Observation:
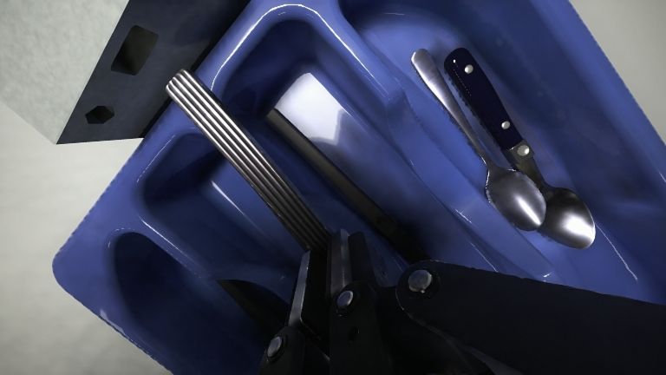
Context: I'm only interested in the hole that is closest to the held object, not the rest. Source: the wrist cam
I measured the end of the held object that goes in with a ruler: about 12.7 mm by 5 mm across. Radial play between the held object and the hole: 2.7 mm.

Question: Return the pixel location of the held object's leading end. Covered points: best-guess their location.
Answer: [177, 78]

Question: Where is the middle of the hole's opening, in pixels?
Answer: [135, 52]

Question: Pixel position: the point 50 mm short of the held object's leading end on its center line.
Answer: [272, 185]

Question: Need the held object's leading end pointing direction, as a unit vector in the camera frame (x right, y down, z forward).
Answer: [-0.62, -0.76, -0.20]

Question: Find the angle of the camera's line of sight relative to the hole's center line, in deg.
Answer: 51°

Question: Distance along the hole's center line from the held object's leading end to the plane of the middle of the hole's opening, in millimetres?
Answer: 15.0 mm

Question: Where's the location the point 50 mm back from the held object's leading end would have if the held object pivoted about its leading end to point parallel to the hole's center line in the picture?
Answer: [281, 176]

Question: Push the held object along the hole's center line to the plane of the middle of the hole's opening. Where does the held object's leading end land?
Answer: [142, 46]

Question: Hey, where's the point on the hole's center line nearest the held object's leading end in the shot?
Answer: [170, 84]

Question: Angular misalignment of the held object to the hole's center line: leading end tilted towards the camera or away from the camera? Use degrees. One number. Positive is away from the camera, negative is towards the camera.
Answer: -5

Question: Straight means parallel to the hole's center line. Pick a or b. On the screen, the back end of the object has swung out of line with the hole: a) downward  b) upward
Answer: a

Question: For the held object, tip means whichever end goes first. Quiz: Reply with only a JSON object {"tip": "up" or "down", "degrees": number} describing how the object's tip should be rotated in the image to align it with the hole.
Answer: {"tip": "down", "degrees": 5}

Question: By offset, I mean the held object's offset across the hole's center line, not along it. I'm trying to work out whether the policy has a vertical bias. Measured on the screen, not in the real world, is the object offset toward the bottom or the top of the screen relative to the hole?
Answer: Top

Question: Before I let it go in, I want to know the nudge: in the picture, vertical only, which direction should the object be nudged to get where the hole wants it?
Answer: Down

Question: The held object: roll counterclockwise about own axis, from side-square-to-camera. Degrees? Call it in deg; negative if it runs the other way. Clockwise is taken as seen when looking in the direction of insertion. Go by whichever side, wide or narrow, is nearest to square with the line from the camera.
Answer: +25

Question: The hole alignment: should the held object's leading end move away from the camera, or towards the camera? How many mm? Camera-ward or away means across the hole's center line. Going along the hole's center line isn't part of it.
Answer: Away, 0.1 mm

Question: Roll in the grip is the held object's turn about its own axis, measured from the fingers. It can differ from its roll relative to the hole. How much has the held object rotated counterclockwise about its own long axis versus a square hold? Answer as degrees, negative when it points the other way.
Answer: +3
